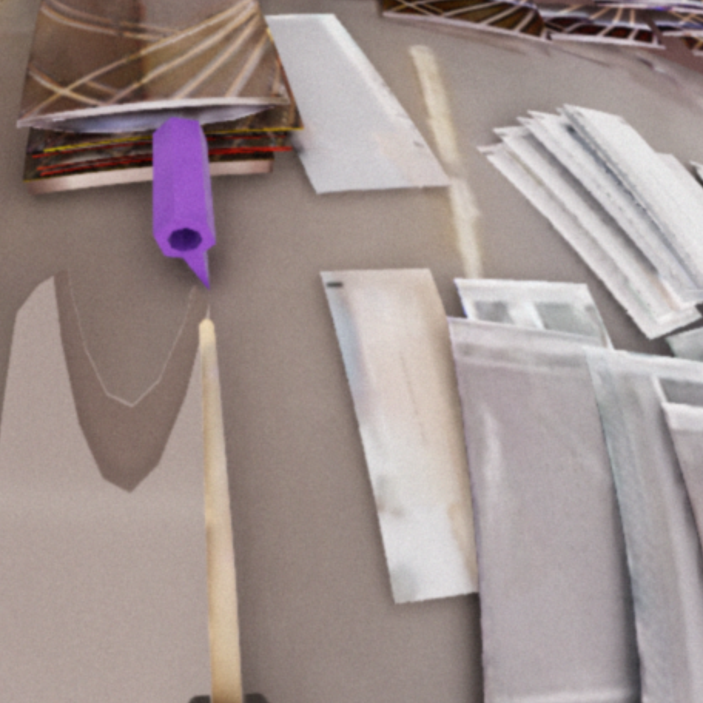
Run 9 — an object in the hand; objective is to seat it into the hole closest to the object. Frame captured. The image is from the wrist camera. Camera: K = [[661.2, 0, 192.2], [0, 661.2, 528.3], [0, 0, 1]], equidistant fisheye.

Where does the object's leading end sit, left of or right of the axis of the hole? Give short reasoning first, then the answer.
Leading end at [206, 322], hole at [185, 239]
Gap along the axis ≈ 27.9 mm
Pushed straight in, it lands at [200, 234]
Its miss has a component of 15.9 px right
Scale that way ≈ 4.04 px/mm
Offset = 15.9 / 4.04 = 3.9 mm
Final answer: right
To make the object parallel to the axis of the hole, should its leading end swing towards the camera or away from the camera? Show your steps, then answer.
If it were straight, the object would be seen about 53° from end-on
It's seen about 48° from end-on
Its back end leans 53 - 48 = 5° towards the camera, so its leading end points away from the camera
Final answer: towards
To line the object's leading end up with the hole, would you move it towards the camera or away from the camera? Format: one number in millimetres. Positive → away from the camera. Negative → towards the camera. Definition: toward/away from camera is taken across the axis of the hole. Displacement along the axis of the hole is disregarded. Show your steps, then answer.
Leading end at [206, 322], hole at [185, 239]
Gap along the axis ≈ 27.9 mm
Pushed straight in, it lands at [200, 234]
Its miss has a component of 4.6 px towards the camera
Scale that way ≈ 2.73 px/mm
Offset = 4.6 / 2.73 = 1.7 mm
Final answer: 1.7
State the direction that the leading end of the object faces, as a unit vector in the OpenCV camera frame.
[-0.03, -0.91, 0.41]
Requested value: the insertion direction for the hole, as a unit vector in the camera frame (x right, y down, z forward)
[-0.04, -0.94, 0.33]
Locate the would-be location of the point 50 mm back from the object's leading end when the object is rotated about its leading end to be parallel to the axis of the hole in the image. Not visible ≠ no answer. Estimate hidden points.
[219, 533]
